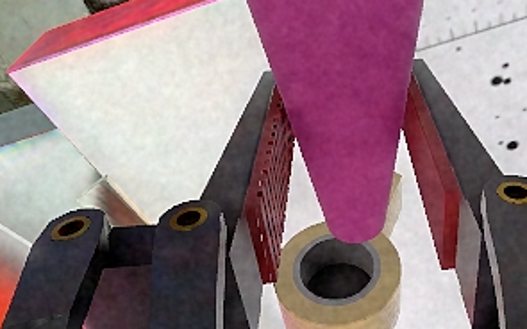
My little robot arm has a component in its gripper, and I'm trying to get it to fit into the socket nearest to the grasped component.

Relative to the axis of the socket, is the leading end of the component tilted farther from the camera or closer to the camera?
Closer

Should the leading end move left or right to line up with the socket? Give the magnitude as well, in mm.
Left, 9.3 mm

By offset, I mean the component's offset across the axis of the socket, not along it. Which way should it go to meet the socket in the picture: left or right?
Left
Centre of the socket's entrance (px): [336, 266]
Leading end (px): [356, 221]
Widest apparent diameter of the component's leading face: 59 px
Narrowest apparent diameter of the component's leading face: 43 px
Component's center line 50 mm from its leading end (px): [344, 104]
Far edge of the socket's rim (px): [334, 237]
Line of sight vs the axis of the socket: 36.8°
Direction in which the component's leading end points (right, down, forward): [0.07, 0.77, 0.63]
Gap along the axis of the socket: 26.8 mm
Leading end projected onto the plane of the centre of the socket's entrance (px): [359, 265]
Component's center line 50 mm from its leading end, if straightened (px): [347, 108]
